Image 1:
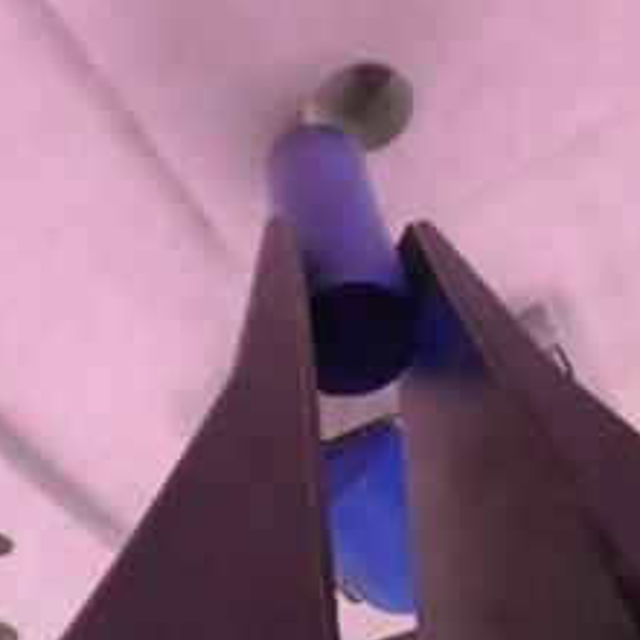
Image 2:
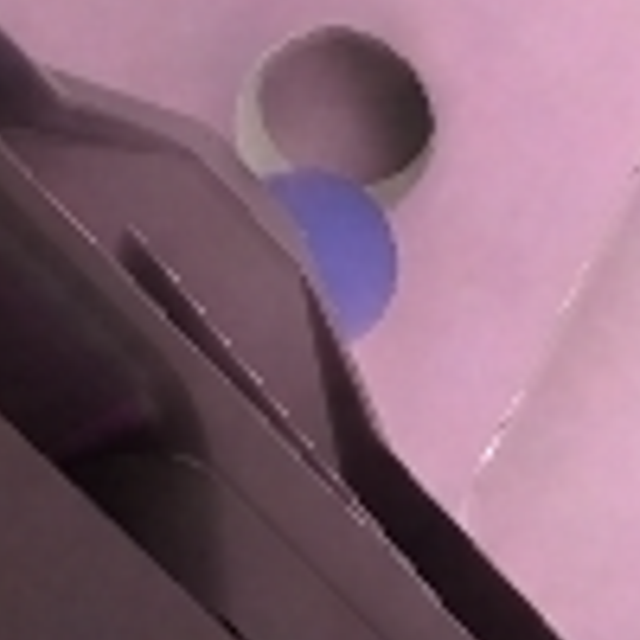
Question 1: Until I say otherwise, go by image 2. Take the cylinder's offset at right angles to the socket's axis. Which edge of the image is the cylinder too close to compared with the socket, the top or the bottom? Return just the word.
bottom
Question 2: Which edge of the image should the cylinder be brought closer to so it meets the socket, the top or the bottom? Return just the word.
top
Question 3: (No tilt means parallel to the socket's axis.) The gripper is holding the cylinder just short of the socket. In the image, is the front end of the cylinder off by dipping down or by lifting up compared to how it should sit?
down
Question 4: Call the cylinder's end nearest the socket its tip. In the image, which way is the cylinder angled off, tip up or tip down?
Tip down
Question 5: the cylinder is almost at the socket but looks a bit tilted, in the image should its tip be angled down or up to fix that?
its tip should be angled up.
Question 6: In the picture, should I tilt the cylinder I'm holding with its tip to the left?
Yes
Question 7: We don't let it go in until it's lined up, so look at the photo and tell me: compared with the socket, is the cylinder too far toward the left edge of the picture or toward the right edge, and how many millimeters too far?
Toward the left edge, 2 mm
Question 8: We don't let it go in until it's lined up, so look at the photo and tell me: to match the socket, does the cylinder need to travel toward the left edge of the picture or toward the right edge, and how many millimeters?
Toward the right edge, 2 mm
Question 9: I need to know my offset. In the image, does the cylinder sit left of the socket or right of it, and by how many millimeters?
Left of it, 2 mm
